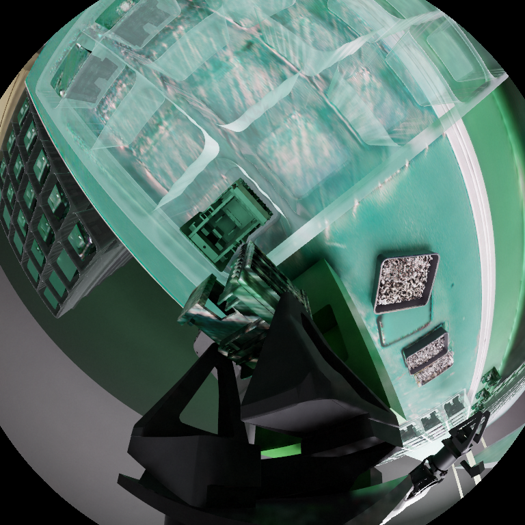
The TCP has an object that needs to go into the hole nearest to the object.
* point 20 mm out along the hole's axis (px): (285, 334)
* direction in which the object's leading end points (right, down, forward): [0.67, 0.68, 0.31]
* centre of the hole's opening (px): (302, 348)
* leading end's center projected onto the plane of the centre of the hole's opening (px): (297, 353)
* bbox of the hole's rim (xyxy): [269, 302, 349, 397]
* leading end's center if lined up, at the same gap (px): (280, 330)
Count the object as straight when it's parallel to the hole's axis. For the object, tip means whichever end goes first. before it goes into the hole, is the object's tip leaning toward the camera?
no
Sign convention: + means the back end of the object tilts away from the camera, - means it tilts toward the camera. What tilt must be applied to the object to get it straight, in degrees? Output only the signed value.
+2
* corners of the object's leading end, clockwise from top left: (248, 328), (306, 289), (319, 347), (240, 384)
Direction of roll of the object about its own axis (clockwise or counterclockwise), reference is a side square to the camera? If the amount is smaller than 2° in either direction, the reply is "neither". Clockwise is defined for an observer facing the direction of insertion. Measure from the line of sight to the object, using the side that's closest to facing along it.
clockwise
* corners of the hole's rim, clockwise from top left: (271, 340), (329, 302), (349, 358), (269, 397)
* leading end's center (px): (275, 336)
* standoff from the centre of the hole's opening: 25.0 mm
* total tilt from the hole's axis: 2°
